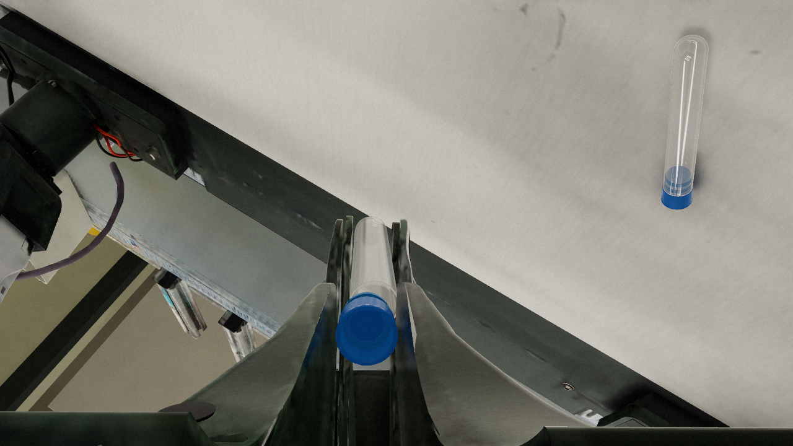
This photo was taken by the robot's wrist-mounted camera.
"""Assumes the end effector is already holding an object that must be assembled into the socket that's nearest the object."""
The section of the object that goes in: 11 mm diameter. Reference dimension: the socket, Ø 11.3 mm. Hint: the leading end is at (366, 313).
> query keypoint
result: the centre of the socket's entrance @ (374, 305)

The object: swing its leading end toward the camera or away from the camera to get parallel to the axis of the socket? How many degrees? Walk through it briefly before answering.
Leading end at (366, 313)
10 mm back along its center line: (366, 326)
If it were straight, that would be at (366, 330)
The difference has a component of 4.3 px toward the camera
At about 4.31 px/mm, that's 4.3 / 4.31 = 1.0 mm
Its rear end leans asin(1.0 / 10) = 6° that way, so its leading end points away from the camera
Answer: Toward, 6 deg

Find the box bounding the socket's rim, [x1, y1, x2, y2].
[350, 282, 397, 327]

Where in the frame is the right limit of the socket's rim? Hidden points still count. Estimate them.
(398, 304)

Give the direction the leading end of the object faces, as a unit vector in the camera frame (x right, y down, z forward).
[-0.05, -0.13, 0.99]

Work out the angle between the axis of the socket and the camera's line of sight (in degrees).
21 deg

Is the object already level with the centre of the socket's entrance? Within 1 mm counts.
No

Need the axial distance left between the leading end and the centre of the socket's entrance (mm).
4.6 mm

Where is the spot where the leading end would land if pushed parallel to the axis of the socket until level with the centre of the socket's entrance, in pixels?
(366, 306)
